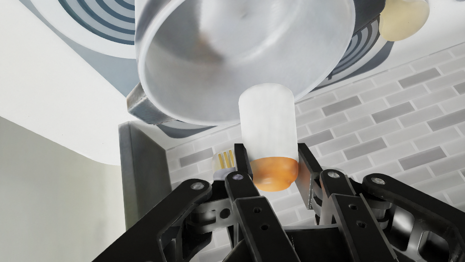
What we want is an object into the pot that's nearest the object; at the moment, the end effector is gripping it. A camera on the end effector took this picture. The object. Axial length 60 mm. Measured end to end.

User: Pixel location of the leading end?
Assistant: [265, 96]

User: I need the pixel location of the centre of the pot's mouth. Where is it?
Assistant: [250, 68]

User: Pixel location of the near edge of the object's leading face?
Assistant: [260, 82]

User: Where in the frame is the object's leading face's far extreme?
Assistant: [270, 109]

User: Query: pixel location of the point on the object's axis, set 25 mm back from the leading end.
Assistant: [268, 132]

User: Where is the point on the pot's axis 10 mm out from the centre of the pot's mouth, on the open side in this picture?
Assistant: [255, 81]

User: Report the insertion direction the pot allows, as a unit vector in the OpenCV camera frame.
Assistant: [-0.26, -0.85, 0.46]

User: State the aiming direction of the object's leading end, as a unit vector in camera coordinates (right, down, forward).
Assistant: [-0.03, -0.90, 0.44]

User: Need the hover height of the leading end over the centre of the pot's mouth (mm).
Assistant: 7.6

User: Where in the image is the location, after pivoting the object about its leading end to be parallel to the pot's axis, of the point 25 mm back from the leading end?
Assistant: [278, 130]

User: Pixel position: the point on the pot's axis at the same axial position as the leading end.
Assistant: [254, 78]

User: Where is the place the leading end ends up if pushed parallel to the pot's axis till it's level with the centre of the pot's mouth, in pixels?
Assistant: [261, 87]

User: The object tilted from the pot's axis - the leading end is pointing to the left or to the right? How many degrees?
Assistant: 14 deg right

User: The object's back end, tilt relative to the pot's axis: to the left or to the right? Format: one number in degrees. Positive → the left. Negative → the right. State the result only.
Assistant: +14

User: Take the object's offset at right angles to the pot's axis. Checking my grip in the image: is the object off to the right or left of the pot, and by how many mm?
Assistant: Right, 2.1 mm

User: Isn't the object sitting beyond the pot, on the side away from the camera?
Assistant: Yes

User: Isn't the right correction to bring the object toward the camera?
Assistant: Yes

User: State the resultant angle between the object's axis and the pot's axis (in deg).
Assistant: 14
